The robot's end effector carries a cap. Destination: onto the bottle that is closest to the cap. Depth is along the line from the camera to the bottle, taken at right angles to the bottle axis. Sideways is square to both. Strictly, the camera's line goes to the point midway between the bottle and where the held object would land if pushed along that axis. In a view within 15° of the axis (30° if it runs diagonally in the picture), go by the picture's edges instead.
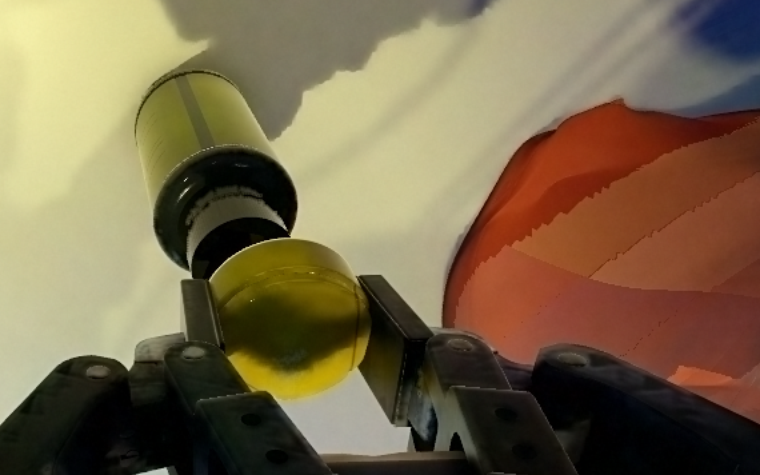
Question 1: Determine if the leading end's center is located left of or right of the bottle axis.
right
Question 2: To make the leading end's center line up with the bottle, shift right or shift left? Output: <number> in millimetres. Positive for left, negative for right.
5.1
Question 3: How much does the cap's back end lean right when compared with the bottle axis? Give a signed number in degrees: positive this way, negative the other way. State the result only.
-4
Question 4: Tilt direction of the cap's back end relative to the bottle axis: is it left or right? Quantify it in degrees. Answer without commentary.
left, 4°
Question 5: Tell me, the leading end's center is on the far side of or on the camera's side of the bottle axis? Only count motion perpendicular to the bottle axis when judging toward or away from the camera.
camera's side
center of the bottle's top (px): [243, 262]
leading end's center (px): [278, 301]
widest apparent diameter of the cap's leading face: 156 px
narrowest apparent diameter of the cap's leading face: 116 px
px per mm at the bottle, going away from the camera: 2.6
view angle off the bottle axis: 37°
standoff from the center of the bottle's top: 33.0 mm
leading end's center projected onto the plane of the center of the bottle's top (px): [250, 234]
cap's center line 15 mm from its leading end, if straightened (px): [294, 340]
